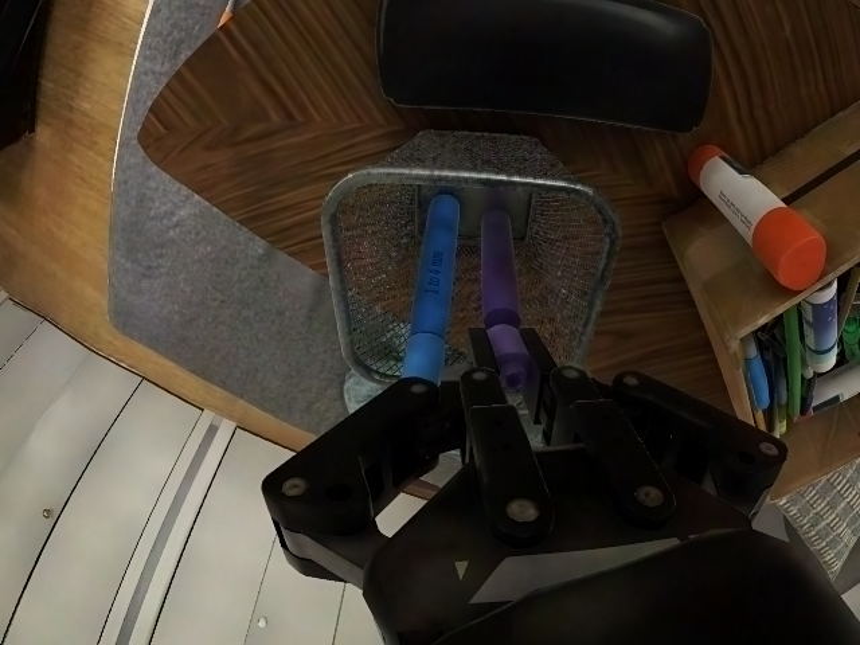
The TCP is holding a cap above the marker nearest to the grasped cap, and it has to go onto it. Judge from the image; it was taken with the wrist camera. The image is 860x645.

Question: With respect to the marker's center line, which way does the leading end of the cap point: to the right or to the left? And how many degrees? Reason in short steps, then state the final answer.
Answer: Leading end at [501, 340]
20 mm back along its center line: [510, 370]
If it were straight, that would be at [501, 378]
The difference has a component of 8.9 px to the right
At about 2.75 px/mm, that's 8.9 / 2.75 = 3.2 mm
Its back end leans asin(3.2 / 20) = 9° that way, so its leading end points to the left
Answer: 9° left
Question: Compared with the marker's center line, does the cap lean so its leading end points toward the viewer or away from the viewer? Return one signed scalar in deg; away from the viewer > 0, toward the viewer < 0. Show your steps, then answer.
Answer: If it were straight, the cap would be seen about 44° from end-on
It's seen about 34° from end-on
Its back end leans 44 - 34 = 10° toward the viewer, so its leading end points away from the viewer
Answer: 10
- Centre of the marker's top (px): [502, 322]
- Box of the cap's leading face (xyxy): [481, 323, 520, 356]
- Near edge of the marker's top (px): [501, 307]
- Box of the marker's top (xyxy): [483, 307, 520, 336]
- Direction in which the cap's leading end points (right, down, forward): [-0.03, -0.50, 0.86]
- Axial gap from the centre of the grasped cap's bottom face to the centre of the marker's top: 11.4 mm
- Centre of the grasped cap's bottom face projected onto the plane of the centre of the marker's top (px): [501, 321]
